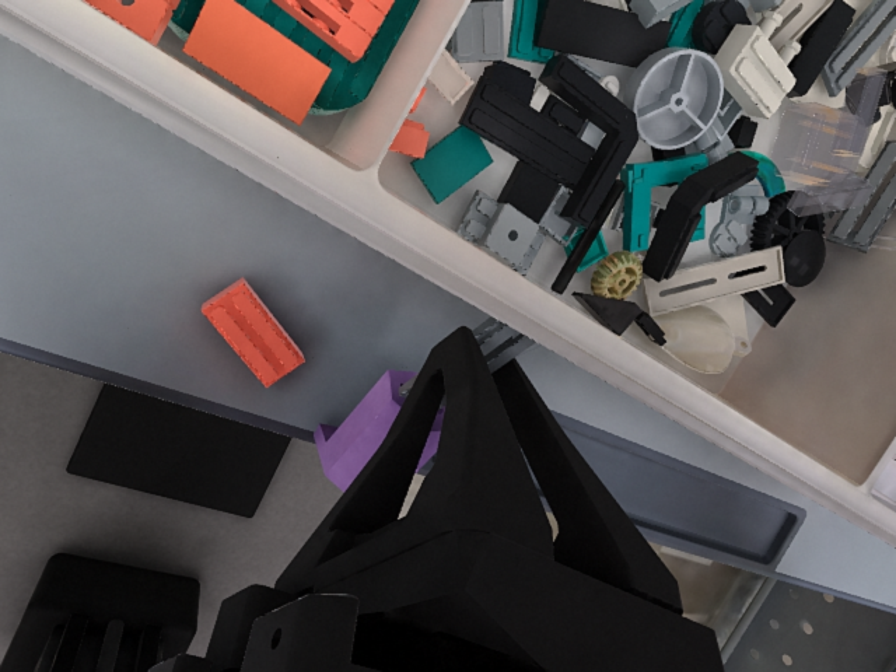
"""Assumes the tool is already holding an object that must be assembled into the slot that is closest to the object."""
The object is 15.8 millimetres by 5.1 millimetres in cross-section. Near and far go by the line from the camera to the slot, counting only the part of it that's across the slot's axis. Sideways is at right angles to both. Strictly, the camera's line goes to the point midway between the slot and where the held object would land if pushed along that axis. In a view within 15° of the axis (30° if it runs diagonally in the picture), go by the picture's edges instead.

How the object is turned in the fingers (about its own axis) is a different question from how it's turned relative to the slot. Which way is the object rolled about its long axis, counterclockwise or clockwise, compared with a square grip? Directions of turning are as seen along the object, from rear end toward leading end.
counterclockwise
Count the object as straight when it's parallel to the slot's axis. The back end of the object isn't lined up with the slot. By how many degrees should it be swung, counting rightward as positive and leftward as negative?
-9°
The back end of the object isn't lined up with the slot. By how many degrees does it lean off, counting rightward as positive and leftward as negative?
+9°
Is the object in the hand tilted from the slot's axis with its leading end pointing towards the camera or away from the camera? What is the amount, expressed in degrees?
12° away
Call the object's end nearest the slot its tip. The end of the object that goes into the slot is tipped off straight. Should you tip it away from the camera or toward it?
toward
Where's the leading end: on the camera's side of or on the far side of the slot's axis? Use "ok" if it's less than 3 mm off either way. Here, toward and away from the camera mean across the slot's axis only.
camera's side
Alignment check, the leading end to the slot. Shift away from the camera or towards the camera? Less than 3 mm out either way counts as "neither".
away
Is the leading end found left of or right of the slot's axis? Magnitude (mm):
0.7 mm left
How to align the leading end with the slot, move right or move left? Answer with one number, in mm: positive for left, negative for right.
-0.7
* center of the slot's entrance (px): (422, 399)
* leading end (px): (418, 400)
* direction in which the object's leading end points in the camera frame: [-0.64, 0.52, 0.56]
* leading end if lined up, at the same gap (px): (425, 397)
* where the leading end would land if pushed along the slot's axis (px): (416, 403)
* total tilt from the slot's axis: 15°
